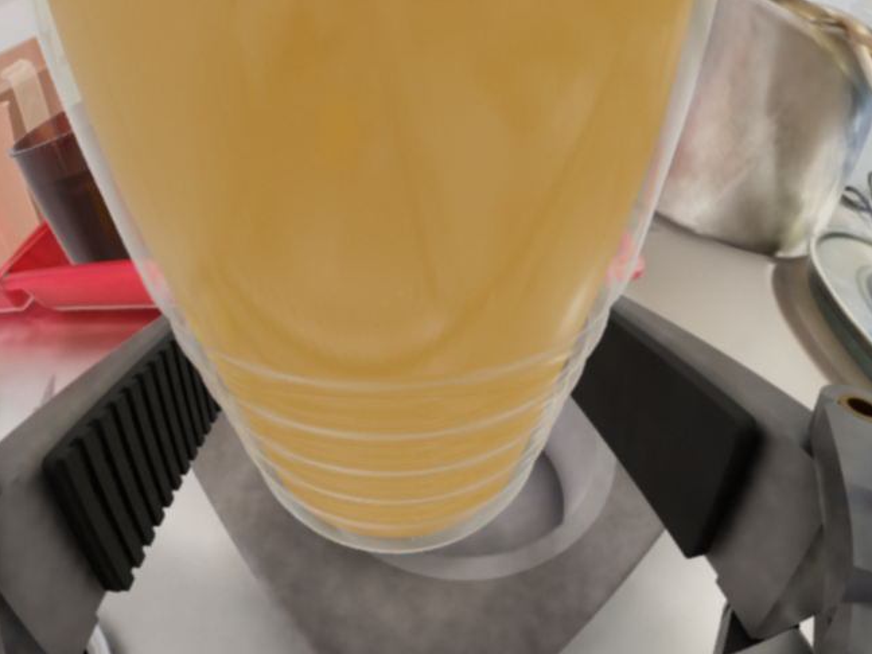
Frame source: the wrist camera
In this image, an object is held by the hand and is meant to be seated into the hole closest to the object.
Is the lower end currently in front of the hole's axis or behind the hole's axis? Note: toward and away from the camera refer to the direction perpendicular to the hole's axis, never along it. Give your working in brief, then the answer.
Lower end at [396, 429], hole at [461, 426]
Gap along the axis ≈ 6.8 mm
Pushed straight in, it lands at [397, 445]
Its miss has a component of 21.0 px toward the viewer
Scale that way ≈ 3.21 px/mm
Offset = 21.0 / 3.21 = 6.5 mm
So: In front
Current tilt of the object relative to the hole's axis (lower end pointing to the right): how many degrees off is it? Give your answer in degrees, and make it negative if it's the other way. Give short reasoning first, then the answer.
Lower end at [396, 429]
50 mm back along its center line: [388, 244]
If it were straight, that would be at [384, 241]
The difference has a component of 4.7 px to the right
At about 6.1 px/mm, that's 4.7 / 6.1 = 0.8 mm
Its back end leans asin(0.8 / 50) = 1° that way, so its lower end points to the left
So: -1
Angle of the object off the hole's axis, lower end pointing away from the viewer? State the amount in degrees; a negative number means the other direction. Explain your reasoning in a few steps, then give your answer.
Lower end at [396, 429]
50 mm back along its center line: [388, 244]
If it were straight, that would be at [384, 241]
The difference has a component of 3.1 px toward the viewer
At about 3.12 px/mm, that's 3.1 / 3.12 = 1.0 mm
Its back end leans asin(1.0 / 50) = 1° that way, so its lower end points away from the viewer
So: 1
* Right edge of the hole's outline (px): [594, 427]
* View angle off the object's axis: 36°
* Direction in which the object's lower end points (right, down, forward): [0.05, 0.69, 0.72]
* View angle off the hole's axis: 38°
